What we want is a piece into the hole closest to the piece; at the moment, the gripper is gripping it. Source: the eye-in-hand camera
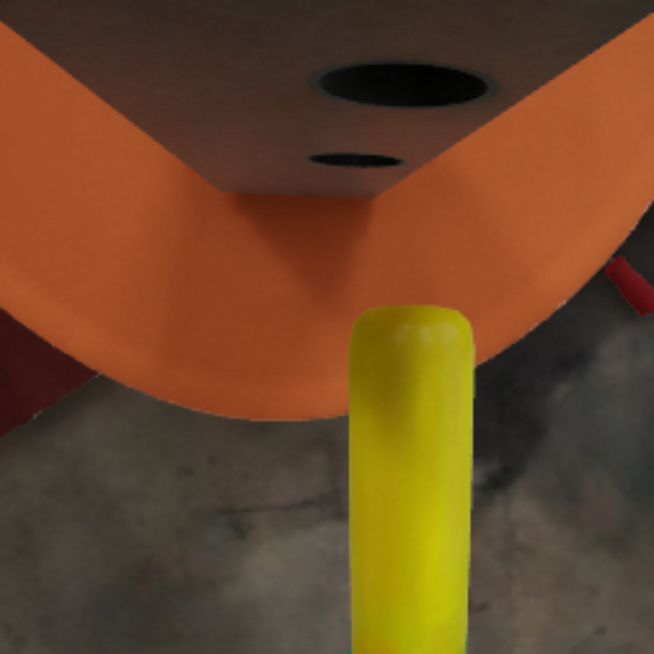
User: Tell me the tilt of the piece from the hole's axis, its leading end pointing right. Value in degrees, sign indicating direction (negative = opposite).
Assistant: -0.7
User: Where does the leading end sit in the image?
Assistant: (411, 304)
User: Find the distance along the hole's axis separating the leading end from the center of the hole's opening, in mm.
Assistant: 23.5 mm
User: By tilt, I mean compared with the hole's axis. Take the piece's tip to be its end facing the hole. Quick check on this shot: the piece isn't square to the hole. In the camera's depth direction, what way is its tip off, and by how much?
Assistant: Away from the camera, 1.9°
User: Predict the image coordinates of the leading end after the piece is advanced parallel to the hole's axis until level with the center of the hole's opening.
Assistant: (416, 79)
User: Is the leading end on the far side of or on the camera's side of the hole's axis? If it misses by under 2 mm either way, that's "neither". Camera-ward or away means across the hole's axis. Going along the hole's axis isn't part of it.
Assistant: camera's side
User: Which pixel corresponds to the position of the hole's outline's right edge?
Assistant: (487, 90)
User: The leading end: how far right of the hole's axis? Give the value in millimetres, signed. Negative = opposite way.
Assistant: 1.5
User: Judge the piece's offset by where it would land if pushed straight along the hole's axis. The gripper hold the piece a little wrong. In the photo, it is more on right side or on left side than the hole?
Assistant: Right side
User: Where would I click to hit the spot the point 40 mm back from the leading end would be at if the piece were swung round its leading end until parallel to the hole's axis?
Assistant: (405, 591)
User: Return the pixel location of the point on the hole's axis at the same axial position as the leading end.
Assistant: (400, 301)
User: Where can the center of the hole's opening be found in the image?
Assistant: (403, 88)
